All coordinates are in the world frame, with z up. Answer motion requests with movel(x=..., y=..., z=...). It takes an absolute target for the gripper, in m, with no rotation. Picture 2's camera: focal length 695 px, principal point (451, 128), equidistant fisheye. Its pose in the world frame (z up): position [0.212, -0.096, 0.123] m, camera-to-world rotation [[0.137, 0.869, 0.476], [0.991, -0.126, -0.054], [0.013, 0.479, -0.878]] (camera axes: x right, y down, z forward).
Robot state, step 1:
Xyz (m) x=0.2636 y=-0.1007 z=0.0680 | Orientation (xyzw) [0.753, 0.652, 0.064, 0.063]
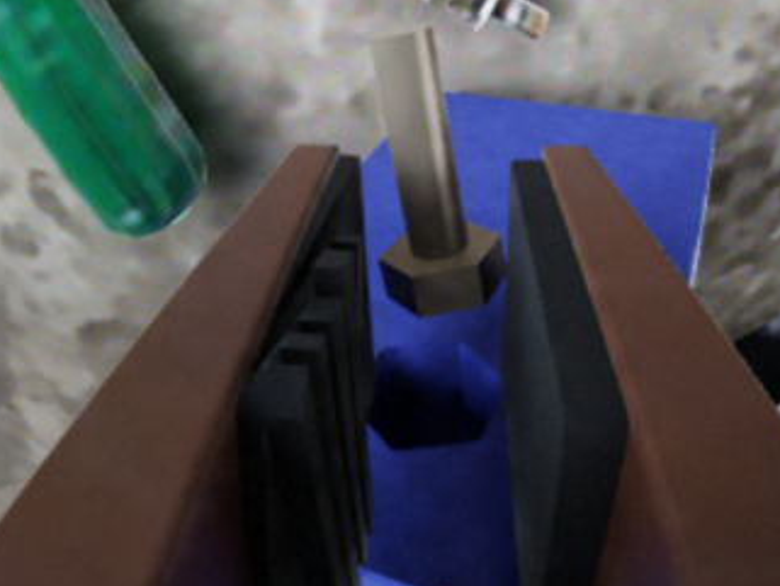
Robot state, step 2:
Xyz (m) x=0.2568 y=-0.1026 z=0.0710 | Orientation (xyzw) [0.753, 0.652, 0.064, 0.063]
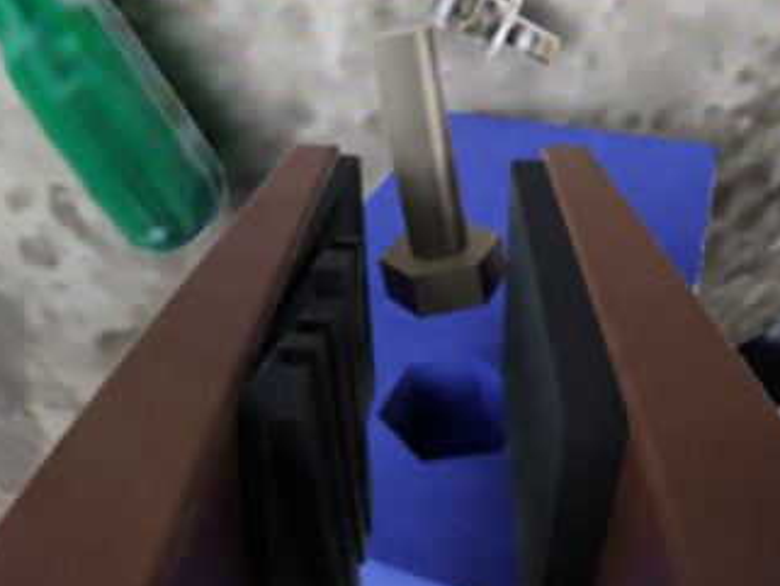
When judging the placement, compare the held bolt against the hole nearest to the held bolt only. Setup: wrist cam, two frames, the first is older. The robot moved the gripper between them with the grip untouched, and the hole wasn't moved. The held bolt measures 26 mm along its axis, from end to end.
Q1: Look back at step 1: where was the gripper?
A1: x=0.2636 y=-0.1007 z=0.0680

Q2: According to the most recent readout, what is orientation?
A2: [0.753, 0.652, 0.064, 0.063]

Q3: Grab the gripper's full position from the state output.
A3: x=0.2568 y=-0.1026 z=0.0710

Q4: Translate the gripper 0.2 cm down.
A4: movel(x=0.2568, y=-0.1026, z=0.0690)
